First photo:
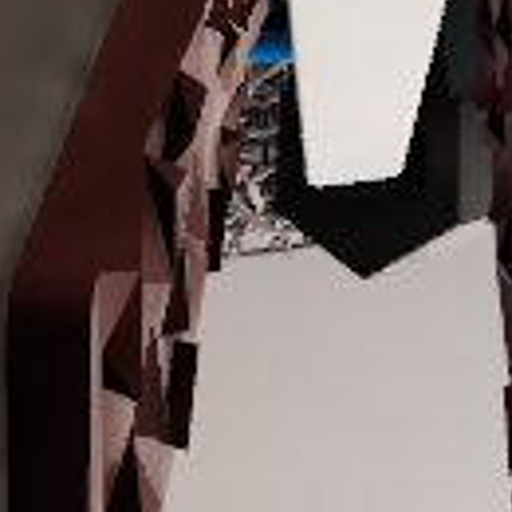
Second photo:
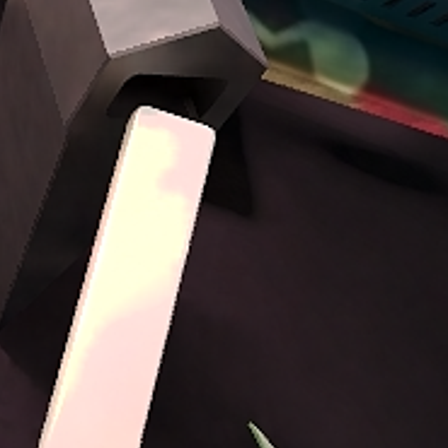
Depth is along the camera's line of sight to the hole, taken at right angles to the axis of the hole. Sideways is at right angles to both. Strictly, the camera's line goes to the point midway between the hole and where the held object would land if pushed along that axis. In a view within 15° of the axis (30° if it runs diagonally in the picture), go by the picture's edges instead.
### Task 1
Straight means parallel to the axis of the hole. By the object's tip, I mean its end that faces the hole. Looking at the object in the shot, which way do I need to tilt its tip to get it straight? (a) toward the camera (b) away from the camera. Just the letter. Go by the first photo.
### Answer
a
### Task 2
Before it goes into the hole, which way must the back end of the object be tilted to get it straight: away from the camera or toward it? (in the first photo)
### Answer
The back end must be tilted 27.7° away from the camera.
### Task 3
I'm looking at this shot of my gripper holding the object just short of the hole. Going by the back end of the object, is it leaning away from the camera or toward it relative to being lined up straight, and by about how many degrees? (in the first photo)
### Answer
Toward the camera, 27.7°
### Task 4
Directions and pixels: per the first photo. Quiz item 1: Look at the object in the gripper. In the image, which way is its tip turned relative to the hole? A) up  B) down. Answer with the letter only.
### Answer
B
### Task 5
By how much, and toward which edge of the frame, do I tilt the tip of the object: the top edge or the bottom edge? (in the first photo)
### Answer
9.1° toward the top edge
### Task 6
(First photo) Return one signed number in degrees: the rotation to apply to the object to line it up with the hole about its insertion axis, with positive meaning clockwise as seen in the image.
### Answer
11.1
